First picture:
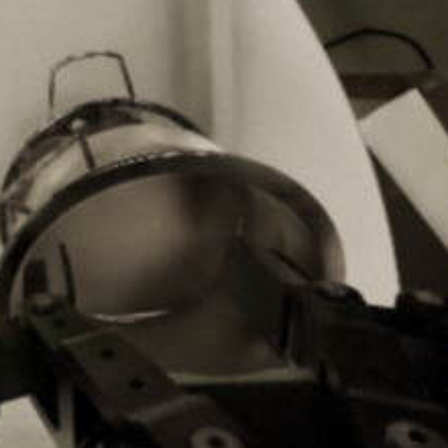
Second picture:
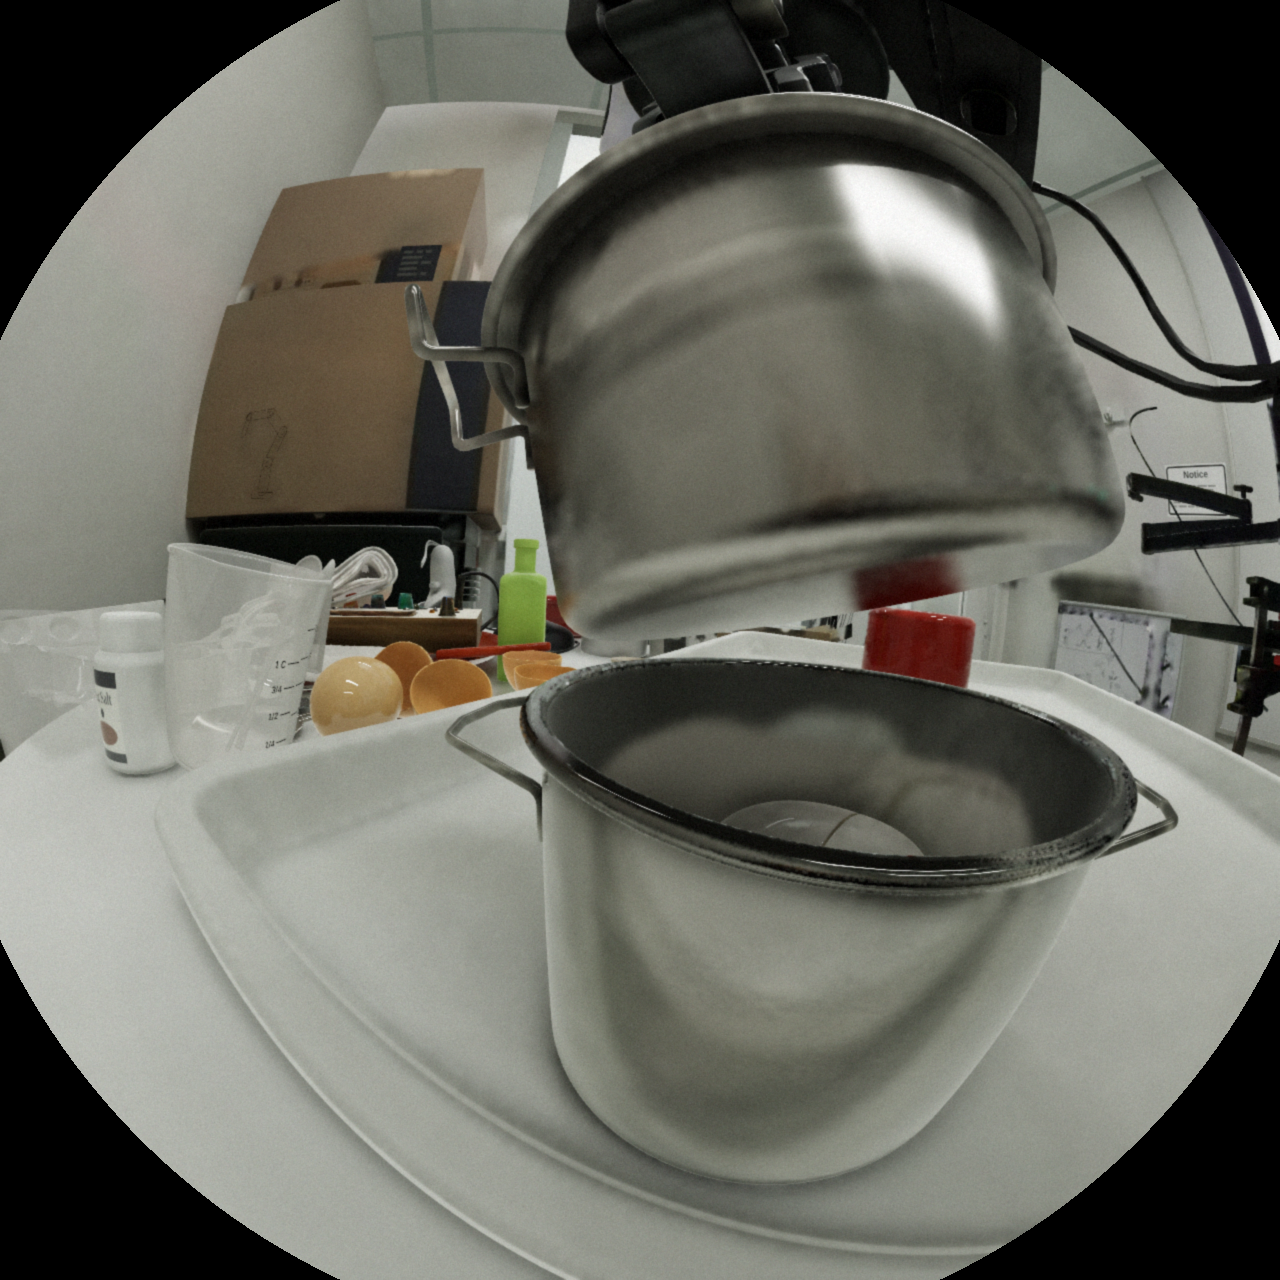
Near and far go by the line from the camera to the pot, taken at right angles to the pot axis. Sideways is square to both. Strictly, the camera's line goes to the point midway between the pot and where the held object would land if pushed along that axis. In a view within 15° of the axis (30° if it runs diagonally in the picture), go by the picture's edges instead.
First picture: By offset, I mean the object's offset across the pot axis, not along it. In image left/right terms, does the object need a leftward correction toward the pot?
Yes
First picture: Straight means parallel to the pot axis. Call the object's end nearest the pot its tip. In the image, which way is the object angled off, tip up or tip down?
Tip up
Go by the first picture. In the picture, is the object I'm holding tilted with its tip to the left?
No
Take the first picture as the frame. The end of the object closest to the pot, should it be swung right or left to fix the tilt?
It should be swung left.
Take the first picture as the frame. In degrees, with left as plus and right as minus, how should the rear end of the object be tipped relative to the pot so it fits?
-2°
